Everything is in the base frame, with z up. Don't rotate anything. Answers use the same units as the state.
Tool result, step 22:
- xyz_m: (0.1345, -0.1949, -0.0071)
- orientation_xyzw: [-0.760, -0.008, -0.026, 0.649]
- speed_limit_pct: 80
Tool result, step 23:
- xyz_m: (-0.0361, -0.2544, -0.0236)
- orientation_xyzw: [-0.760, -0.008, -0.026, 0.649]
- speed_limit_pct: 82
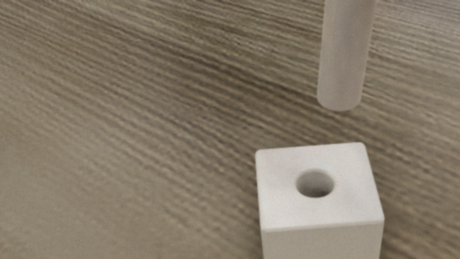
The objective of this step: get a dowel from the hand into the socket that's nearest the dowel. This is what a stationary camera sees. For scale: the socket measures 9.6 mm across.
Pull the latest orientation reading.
[-0.760, -0.008, -0.026, 0.649]
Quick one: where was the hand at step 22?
(0.1345, -0.1949, -0.0071)
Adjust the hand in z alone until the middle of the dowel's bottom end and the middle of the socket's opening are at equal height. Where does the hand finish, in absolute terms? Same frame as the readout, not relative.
(-0.0361, -0.2544, -0.0568)
